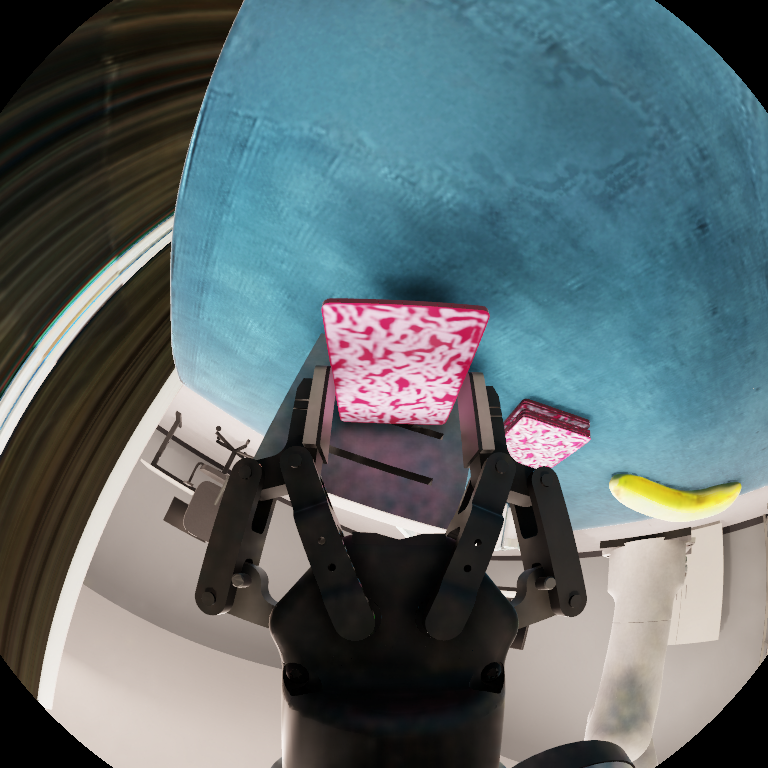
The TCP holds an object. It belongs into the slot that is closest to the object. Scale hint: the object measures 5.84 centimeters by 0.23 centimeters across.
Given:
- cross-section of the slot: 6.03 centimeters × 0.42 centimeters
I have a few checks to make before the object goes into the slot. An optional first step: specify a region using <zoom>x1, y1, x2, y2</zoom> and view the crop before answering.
<zoom>290, 250, 510, 470</zoom>
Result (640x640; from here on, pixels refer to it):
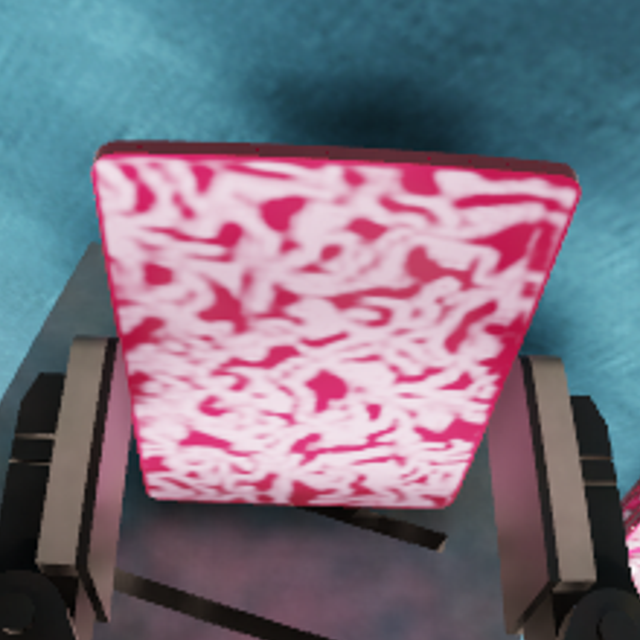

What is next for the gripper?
Tilt the object's back end 4.1° to the right and 2.1° further from the camera, pivoting on its leading end. Roll it 15.7° clockwise, as seen from its back end. Shift the object 2.8 mm further from the camera. Then slide it straight in.

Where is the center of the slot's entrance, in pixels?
[300, 498]

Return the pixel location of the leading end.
[300, 499]

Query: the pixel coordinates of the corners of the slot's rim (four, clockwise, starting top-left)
[160, 443], [447, 534], [443, 553], [152, 460]

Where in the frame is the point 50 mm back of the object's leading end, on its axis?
[319, 347]

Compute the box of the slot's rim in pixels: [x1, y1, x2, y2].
[152, 443, 447, 553]

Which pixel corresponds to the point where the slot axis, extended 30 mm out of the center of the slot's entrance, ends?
[324, 418]

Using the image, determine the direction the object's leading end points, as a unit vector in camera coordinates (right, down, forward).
[-0.03, 0.54, 0.84]

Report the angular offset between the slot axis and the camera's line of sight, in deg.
28.4°

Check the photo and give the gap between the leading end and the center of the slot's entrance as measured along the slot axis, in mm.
4.6 mm

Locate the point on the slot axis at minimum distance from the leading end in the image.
[303, 487]

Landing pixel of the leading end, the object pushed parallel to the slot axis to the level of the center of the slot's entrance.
[296, 510]

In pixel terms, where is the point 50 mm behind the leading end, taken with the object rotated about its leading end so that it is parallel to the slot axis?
[346, 344]
